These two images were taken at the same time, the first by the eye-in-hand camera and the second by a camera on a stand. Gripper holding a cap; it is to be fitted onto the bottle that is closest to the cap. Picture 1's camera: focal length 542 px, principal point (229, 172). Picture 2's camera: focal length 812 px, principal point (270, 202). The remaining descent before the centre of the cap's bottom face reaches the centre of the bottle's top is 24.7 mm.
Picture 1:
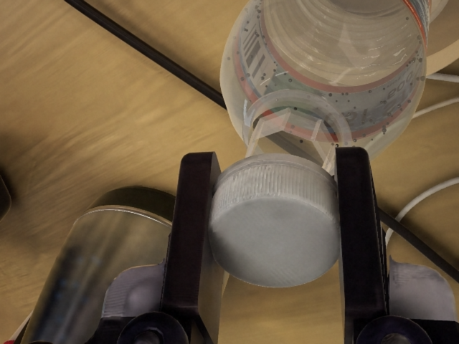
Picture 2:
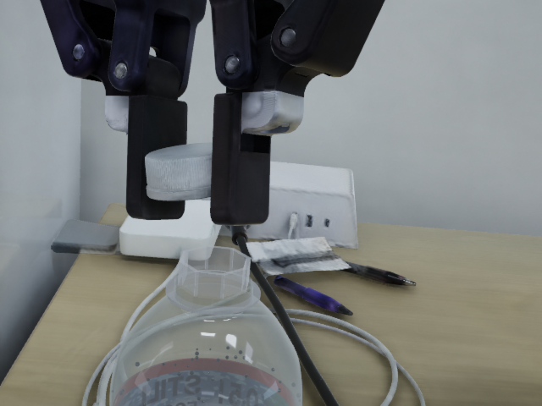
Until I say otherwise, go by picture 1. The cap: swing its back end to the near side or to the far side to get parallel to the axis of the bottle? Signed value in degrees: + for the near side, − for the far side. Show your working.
Leading end at (275, 204)
10 mm back along its center line: (274, 238)
If it were straight, that would be at (263, 237)
The difference has a component of 1.9 px to the near side
At about 3.3 px/mm, that's 1.9 / 3.3 = 0.6 mm
Its back end leans asin(0.6 / 10) = 3° that way, so its leading end points to the far side
Answer: -3
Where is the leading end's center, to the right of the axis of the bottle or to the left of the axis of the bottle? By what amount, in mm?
1.0 mm right
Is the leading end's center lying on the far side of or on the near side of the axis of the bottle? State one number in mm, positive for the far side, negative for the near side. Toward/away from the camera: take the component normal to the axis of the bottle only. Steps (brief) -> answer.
Picture 1: leading end at (275, 204), bottle at (286, 163)
Picture 2: leading end at (194, 189), bottle at (215, 259)
Let g be the gap along the axis, d the offset away from picture 1's camera, and s the offset to the right in picture 1
s ≈ 1.0 mm
In picture 1 it looks 9.3 mm out along the axis: 0.64 g + 0.77 d = 9.3
In picture 2 it looks 20.7 mm out along the axis: 0.91 g + 0.25 d + 0.32 s = 20.7
Solving: g = 24.7 mm, d = -8.5 mm
Answer: -8.5
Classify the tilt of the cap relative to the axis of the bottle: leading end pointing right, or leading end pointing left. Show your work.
Leading end at (275, 204)
10 mm back along its center line: (274, 238)
If it were straight, that would be at (263, 237)
The difference has a component of 10.1 px right
At about 4.96 px/mm, that's 10.1 / 4.96 = 2.0 mm
Its back end leans asin(2.0 / 10) = 12° that way, so its leading end points left
Answer: left
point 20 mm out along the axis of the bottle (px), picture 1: (267, 214)
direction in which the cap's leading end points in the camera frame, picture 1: [0.10, -0.63, 0.77]
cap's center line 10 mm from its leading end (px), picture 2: (190, 157)
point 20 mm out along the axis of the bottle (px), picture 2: (218, 200)
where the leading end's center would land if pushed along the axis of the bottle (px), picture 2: (191, 264)
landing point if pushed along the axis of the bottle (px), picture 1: (299, 139)
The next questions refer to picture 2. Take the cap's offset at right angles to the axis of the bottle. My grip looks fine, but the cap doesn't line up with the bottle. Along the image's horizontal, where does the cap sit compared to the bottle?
To the left of it.
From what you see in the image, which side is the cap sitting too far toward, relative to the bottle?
The left
